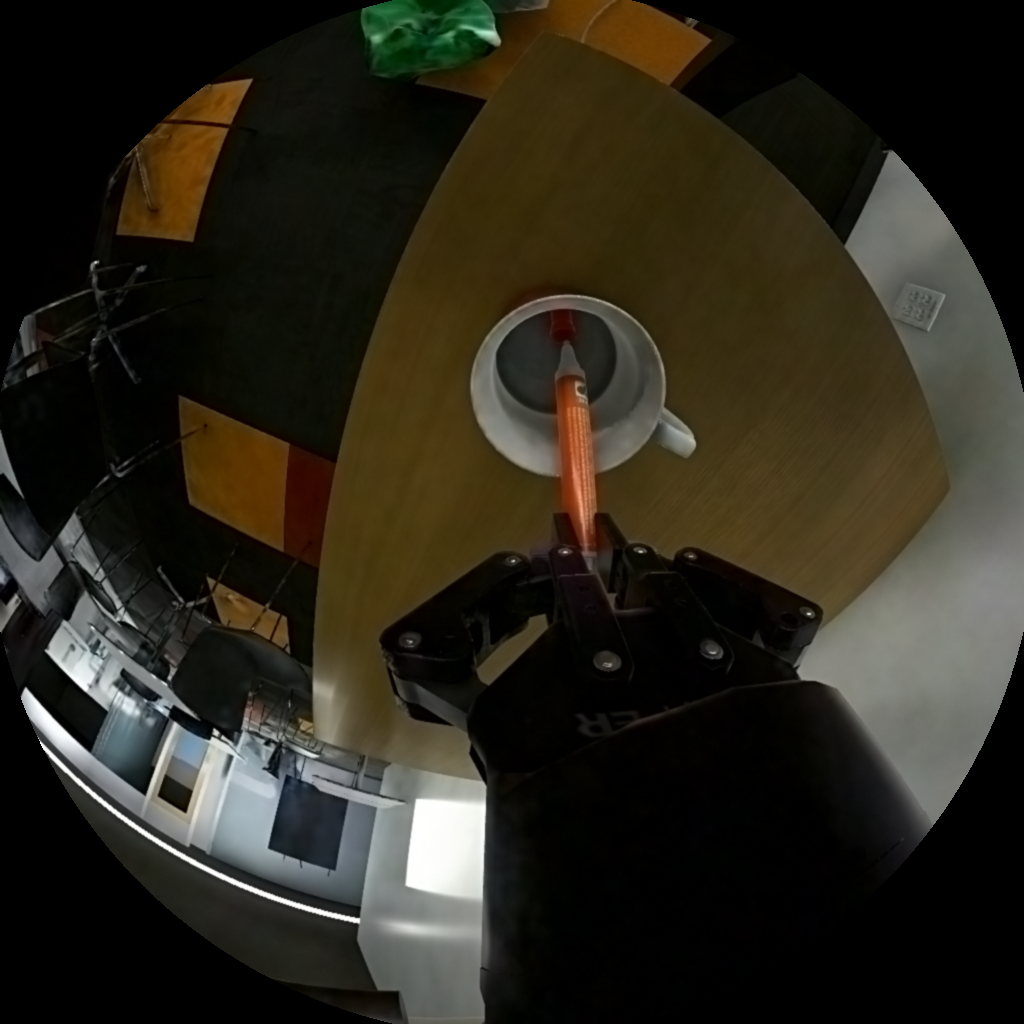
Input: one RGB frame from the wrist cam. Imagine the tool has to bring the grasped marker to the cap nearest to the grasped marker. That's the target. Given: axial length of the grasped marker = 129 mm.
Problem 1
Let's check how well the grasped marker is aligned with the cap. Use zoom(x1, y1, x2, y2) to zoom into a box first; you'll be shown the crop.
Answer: zoom(510, 300, 610, 400)
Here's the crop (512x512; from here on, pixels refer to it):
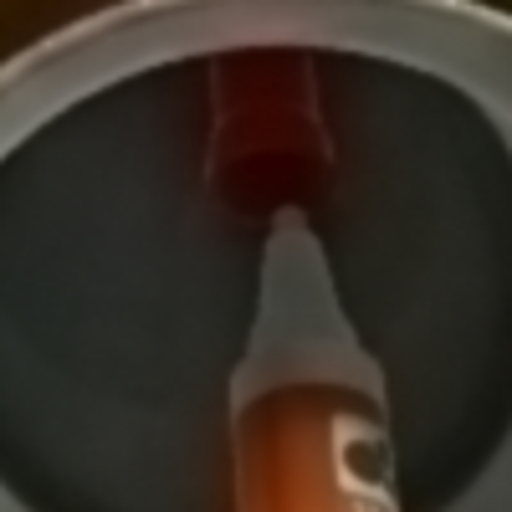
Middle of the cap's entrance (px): (272, 184)
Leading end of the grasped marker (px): (288, 211)
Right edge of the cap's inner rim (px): (327, 181)
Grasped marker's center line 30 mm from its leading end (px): (310, 423)
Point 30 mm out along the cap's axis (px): (289, 389)
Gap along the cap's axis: 6.2 mm
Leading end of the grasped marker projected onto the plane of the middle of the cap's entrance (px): (284, 172)

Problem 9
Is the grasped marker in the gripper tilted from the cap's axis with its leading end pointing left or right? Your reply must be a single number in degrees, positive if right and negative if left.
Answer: -0.7

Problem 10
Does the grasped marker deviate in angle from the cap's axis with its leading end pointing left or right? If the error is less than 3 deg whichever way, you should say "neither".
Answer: neither

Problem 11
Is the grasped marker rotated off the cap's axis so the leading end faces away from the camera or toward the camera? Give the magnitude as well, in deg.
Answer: Away, 0.7 deg
